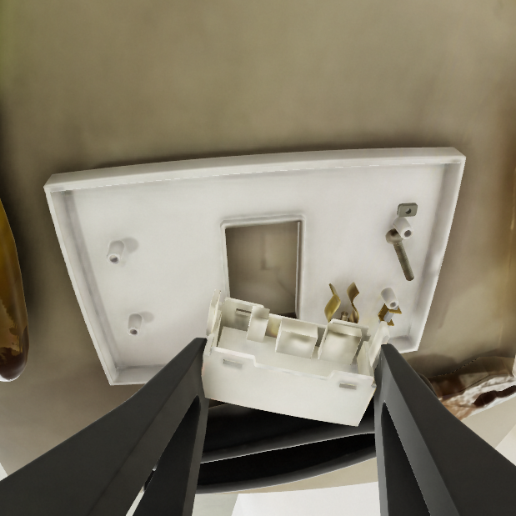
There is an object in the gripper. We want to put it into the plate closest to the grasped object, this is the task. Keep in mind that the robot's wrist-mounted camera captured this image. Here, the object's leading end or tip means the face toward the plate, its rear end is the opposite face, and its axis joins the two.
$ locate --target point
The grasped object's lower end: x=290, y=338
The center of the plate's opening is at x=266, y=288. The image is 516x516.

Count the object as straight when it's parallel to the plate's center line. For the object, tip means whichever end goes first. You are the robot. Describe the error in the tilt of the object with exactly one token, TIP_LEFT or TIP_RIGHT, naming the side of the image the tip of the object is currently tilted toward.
TIP_RIGHT
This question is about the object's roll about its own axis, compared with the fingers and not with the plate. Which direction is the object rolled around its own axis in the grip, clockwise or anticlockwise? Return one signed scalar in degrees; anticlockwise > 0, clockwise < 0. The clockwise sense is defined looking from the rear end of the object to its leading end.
-12
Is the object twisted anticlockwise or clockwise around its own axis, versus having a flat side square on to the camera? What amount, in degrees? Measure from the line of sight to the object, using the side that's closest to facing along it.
Clockwise, 9°
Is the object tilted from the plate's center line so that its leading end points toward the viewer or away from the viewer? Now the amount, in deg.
Away, 10°
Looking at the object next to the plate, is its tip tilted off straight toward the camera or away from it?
Its tip is tilted off away from the camera.
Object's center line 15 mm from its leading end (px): x=287, y=374
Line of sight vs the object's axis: 38°
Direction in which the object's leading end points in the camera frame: [0.06, -0.42, 0.91]
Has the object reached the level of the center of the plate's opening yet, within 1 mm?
No
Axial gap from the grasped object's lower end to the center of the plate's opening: 23.2 mm
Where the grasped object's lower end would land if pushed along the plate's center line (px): x=277, y=286
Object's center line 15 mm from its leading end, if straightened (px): x=300, y=380
